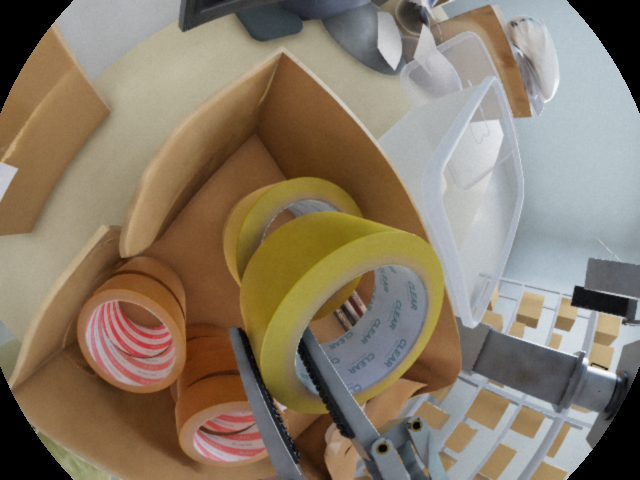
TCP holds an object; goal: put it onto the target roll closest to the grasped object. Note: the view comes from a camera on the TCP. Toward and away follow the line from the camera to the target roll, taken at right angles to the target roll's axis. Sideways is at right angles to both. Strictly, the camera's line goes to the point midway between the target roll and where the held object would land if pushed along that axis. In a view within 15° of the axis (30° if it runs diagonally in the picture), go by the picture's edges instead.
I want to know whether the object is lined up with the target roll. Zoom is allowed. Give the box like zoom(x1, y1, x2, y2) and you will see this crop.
zoom(180, 130, 520, 470)
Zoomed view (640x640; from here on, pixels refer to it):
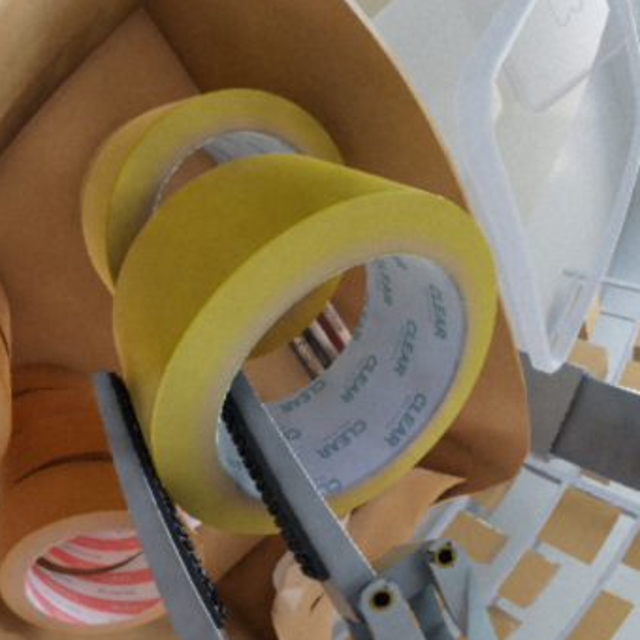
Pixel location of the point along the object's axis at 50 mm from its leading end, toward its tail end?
[340, 377]
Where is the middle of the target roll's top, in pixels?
[248, 233]
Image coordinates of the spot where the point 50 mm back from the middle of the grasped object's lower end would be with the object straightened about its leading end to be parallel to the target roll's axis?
[356, 355]
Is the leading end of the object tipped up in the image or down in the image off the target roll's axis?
Up
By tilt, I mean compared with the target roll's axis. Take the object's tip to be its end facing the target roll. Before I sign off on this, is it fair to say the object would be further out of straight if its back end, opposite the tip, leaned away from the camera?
No
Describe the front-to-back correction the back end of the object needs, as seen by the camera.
Leaning away from the camera
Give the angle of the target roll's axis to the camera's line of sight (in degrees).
31°
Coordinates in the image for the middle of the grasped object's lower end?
[267, 306]
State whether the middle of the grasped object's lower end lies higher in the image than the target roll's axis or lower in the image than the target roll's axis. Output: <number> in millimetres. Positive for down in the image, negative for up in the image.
23.4
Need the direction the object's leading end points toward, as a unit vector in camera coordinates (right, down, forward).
[-0.42, -0.24, 0.87]
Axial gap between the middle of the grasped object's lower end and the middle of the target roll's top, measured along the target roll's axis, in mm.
23.2 mm
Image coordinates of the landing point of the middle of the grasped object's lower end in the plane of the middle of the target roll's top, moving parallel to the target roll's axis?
[239, 290]
